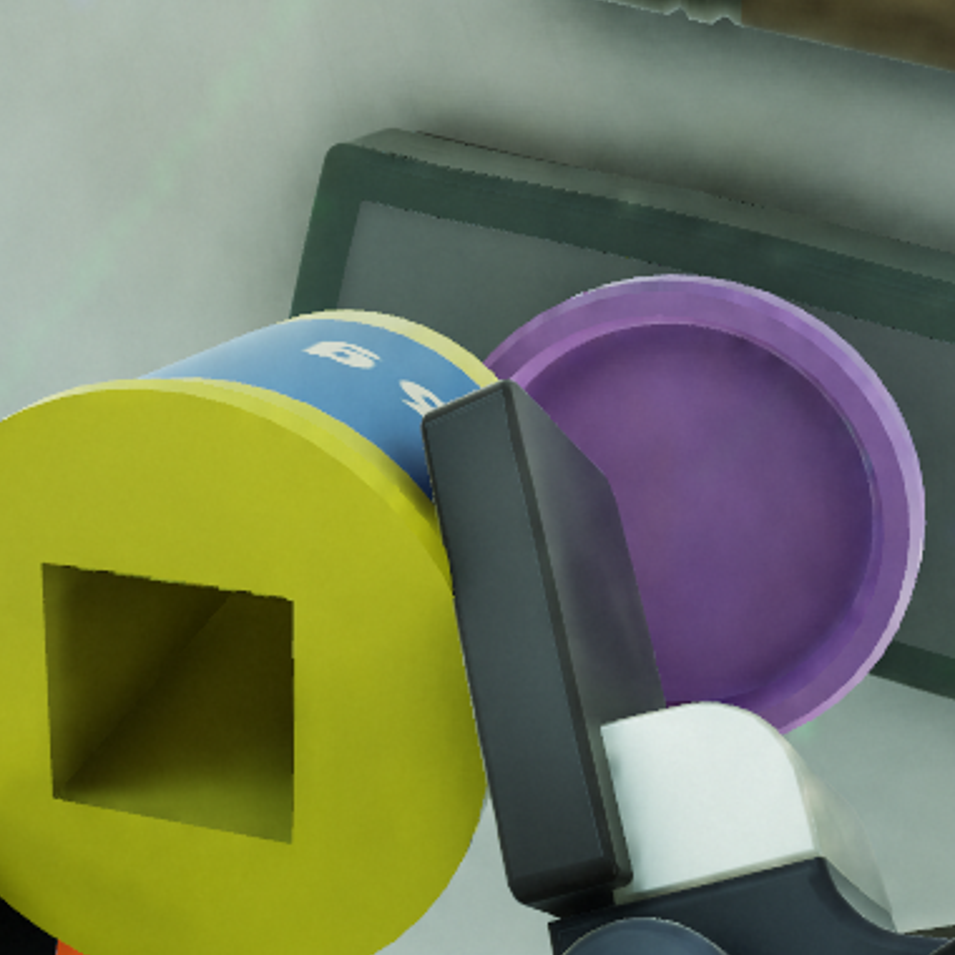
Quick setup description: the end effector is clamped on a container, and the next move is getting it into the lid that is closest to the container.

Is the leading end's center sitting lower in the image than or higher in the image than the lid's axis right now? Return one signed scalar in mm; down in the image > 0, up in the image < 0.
-6.7
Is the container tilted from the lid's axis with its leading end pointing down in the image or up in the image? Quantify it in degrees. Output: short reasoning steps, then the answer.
Leading end at (360, 498)
30 mm back along its center line: (258, 627)
If it were straight, that would be at (229, 596)
The difference has a component of 27.8 px down in the image
At about 11.64 px/mm, that's 27.8 / 11.64 = 2.4 mm
Its back end leans asin(2.4 / 30) = 5° that way, so its leading end points up in the image
Final answer: 5 degrees up
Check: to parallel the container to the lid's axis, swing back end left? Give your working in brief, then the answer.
Leading end at (360, 498)
30 mm back along its center line: (258, 627)
If it were straight, that would be at (229, 596)
The difference has a component of 28.2 px right
At about 11.41 px/mm, that's 28.2 / 11.41 = 2.5 mm
Its back end leans asin(2.5 / 30) = 5° that way, so its leading end points left
Final answer: yes
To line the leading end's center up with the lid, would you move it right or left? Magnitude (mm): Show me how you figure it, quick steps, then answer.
Leading end at (360, 498), lid at (661, 528)
Gap along the axis ≈ 23.2 mm
Pushed straight in, it lands at (435, 441)
Its miss has a component of 230.4 px left
Scale that way ≈ 9.26 px/mm
Offset = 230.4 / 9.26 = 24.9 mm
Final answer: 24.9 mm right
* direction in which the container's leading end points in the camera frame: [0.32, -0.32, 0.89]
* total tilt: 7 degrees
